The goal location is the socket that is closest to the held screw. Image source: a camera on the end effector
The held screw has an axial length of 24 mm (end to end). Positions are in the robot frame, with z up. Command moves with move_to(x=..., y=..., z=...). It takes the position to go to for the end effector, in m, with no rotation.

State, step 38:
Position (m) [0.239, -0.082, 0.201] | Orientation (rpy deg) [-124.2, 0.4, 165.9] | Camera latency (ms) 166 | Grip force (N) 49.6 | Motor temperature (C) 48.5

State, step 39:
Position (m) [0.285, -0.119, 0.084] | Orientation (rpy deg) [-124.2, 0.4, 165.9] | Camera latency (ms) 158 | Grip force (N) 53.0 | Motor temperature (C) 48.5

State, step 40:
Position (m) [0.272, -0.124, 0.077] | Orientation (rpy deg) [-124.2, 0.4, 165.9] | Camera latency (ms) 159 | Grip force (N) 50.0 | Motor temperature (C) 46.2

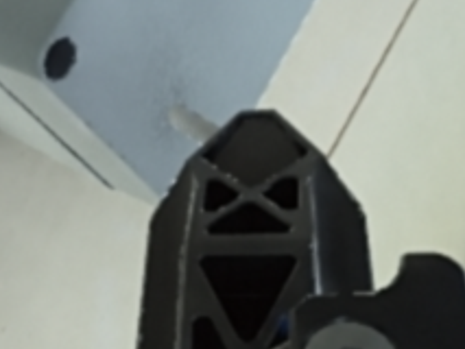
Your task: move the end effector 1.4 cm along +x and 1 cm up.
move_to(x=0.286, y=-0.124, z=0.087)
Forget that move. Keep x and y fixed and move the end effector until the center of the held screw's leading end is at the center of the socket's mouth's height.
move_to(x=0.272, y=-0.124, z=0.057)
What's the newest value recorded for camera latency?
159 ms
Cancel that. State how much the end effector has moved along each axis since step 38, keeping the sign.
[0.033, -0.042, -0.124]
